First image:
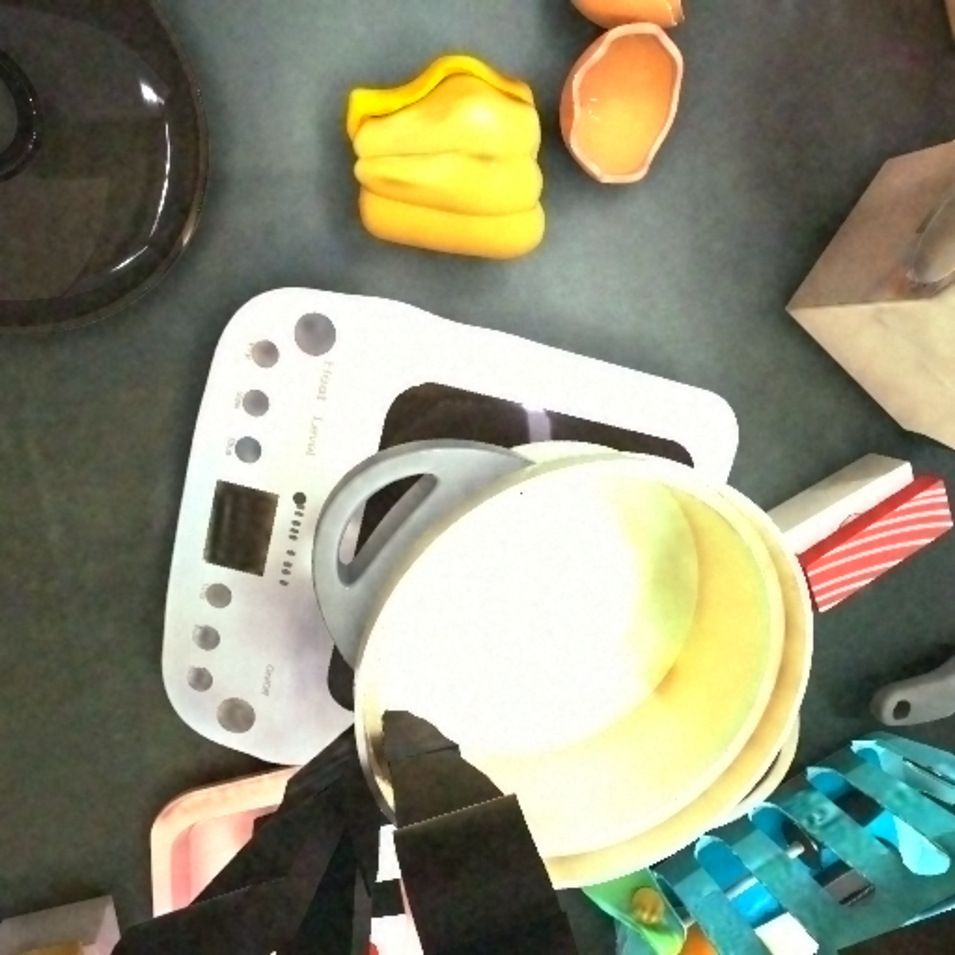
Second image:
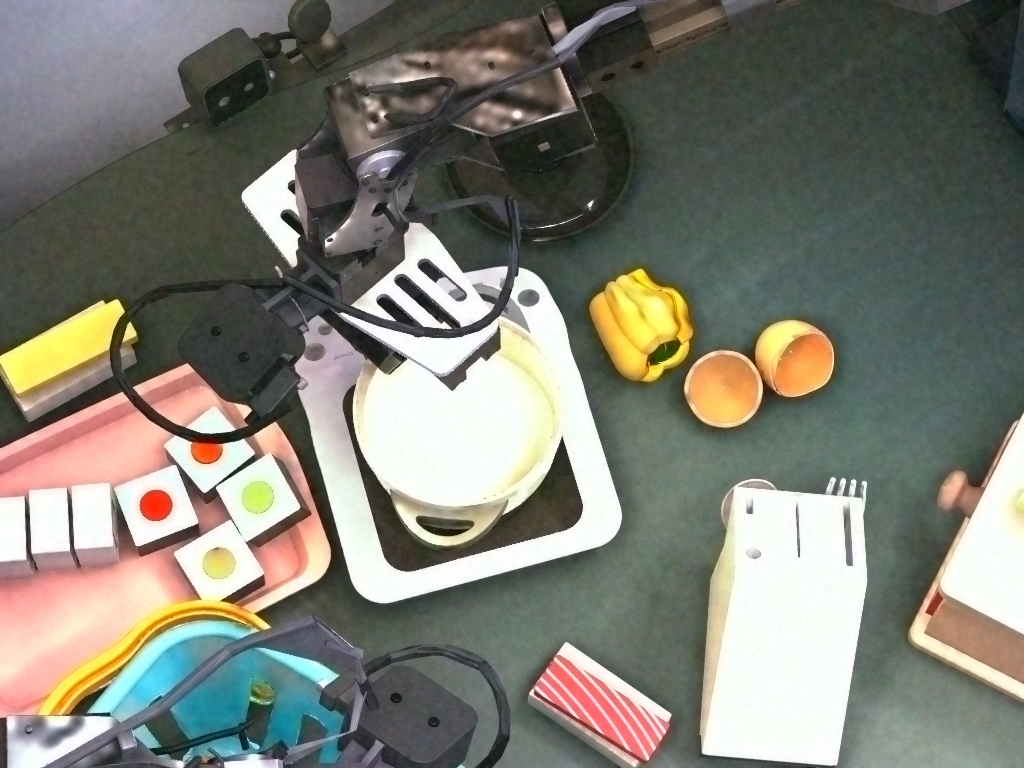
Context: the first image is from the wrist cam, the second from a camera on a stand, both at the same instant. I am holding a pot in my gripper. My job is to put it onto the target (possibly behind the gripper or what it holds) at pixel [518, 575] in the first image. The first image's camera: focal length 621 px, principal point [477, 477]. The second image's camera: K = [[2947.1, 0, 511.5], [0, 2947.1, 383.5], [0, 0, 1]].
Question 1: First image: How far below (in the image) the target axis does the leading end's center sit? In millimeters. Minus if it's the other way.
-1

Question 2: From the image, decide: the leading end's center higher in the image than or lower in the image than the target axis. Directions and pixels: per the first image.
Higher

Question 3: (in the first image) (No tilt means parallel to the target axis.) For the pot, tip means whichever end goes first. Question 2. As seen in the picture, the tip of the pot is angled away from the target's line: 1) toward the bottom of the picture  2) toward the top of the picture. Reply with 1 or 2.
2

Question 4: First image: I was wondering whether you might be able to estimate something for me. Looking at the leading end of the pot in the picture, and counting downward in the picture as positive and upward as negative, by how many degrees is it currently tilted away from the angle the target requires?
-2°
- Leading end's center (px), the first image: [531, 591]
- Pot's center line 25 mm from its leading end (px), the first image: [557, 629]
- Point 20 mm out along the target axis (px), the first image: [539, 599]
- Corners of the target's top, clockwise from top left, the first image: [358, 289], [755, 399], [632, 779], [259, 767]
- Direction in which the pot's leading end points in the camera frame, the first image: [-0.21, -0.26, 0.94]
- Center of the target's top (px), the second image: [461, 454]
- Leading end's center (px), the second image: [462, 443]
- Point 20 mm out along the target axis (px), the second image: [462, 443]
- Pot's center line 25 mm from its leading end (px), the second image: [460, 427]
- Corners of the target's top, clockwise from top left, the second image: [292, 372], [559, 303], [633, 537], [359, 611]
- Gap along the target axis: 16 mm
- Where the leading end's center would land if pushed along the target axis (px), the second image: [462, 452]
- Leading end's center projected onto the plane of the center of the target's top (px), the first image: [515, 572]

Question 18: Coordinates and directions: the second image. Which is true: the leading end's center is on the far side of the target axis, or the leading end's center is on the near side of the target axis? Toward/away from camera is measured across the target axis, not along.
Far side

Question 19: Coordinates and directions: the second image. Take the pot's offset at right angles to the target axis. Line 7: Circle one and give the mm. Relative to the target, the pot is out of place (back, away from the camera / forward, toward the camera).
Back, away from the camera, 1 mm
